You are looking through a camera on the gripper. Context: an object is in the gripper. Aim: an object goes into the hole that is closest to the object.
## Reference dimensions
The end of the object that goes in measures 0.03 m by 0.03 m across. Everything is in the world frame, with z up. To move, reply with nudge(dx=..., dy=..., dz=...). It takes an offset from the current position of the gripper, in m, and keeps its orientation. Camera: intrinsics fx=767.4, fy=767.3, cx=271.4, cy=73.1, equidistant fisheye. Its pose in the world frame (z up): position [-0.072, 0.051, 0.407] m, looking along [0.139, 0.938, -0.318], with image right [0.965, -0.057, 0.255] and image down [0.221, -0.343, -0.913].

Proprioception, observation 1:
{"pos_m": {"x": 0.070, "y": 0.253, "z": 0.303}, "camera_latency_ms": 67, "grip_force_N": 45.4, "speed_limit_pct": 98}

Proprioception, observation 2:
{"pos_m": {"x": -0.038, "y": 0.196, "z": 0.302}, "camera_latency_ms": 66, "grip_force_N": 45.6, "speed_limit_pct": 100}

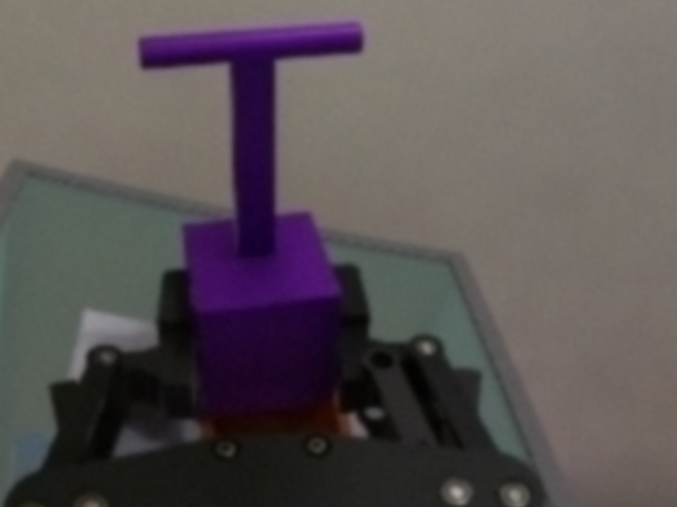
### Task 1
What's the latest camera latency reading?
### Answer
66 ms

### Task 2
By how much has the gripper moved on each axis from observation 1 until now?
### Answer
{"x": -0.108, "y": -0.057, "z": -0.001}

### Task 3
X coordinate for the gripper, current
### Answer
-0.038

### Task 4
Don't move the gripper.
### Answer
nudge(dx=0.000, dy=0.000, dz=0.000)

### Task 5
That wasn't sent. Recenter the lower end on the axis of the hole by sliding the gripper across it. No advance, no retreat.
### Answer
nudge(dx=0.006, dy=-0.007, dz=0.000)
